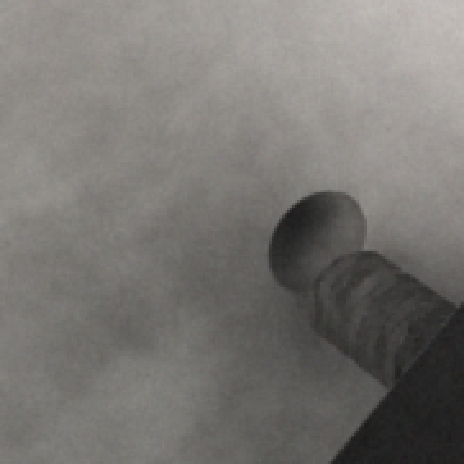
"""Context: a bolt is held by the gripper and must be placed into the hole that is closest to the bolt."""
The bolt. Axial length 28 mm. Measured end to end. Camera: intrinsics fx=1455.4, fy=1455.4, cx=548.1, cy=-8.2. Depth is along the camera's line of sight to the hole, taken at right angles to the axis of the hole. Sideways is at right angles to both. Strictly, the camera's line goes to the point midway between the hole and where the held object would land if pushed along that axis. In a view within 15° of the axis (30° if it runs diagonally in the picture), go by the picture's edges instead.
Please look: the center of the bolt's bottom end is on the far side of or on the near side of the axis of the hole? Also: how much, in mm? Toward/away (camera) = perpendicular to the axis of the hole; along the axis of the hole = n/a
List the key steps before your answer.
Leading end at (349, 294), hole at (319, 242)
Gap along the axis ≈ 3.3 mm
Pushed straight in, it lands at (330, 277)
Its miss has a component of 30.6 px to the far side
Scale that way ≈ 9.23 px/mm
Offset = 30.6 / 9.23 = 3.3 mm
=> 3.3 mm to the far side

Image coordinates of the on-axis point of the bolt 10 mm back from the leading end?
(417, 343)

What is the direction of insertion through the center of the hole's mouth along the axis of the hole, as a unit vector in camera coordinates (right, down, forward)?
[-0.60, -0.26, 0.76]

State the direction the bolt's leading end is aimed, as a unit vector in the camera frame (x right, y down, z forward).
[-0.63, -0.23, 0.74]

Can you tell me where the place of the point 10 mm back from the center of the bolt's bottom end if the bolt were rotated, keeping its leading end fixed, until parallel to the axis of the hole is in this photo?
(412, 347)

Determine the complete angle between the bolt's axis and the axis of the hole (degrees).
3
